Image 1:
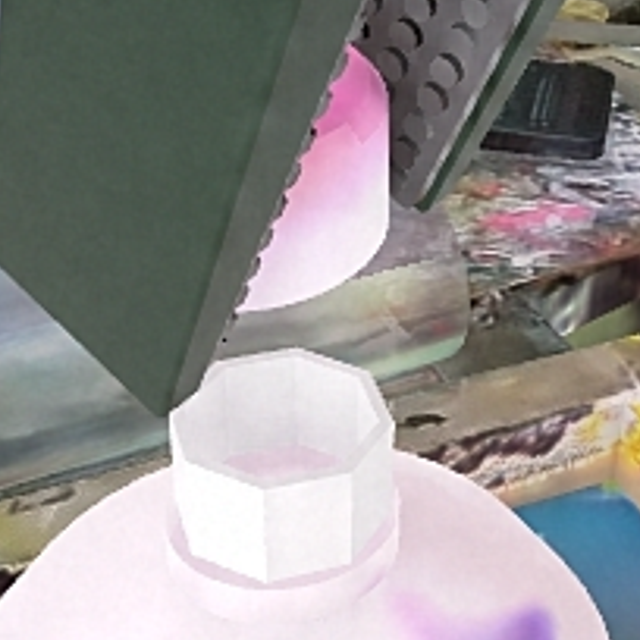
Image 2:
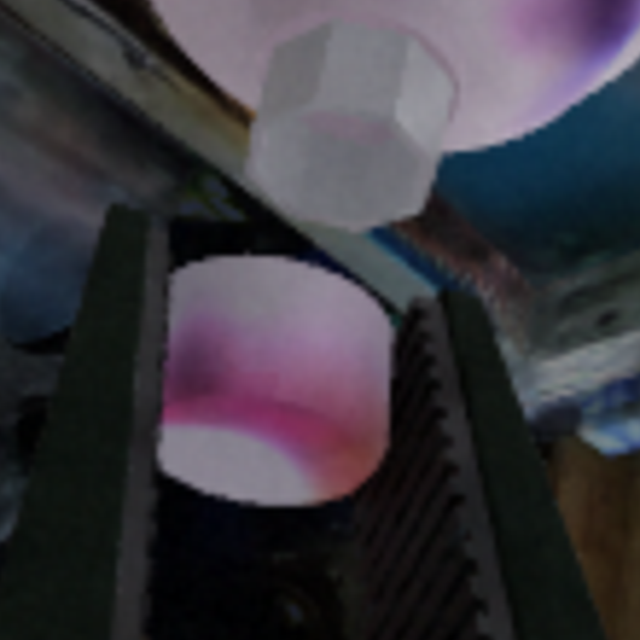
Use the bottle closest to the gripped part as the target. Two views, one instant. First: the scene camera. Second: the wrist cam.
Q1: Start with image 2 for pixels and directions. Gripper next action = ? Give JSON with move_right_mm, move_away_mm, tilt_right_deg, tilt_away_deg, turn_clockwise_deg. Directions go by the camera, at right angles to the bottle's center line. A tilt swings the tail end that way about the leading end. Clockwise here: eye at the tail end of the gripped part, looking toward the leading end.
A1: {"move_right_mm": 3.4, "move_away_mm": -5.7, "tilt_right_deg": -6, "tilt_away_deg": 1, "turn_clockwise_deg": 0}
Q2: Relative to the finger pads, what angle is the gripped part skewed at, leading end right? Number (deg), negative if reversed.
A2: 0
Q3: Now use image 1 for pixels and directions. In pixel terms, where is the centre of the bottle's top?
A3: [281, 414]
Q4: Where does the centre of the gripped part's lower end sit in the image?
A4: [245, 222]
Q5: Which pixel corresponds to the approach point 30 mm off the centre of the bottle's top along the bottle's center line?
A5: [276, 154]
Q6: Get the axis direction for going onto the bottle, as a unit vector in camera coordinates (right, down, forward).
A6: [-0.07, 0.83, 0.55]
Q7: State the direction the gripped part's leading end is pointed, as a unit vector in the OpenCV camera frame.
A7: [-0.05, 0.78, 0.63]
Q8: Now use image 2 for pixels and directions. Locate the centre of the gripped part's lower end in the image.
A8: [269, 328]
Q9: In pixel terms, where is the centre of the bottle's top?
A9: [337, 169]
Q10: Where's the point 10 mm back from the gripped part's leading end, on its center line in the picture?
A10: [259, 406]
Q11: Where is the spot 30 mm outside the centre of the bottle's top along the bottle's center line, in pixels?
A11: [286, 393]
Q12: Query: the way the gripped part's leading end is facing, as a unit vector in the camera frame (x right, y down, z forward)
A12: [0.14, -0.86, 0.49]
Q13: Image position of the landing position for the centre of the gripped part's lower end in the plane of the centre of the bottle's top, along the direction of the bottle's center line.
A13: [301, 193]
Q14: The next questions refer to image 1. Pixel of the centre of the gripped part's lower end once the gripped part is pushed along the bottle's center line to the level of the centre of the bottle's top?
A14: [251, 379]
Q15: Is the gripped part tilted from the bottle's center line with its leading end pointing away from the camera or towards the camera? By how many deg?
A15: 5 degrees away
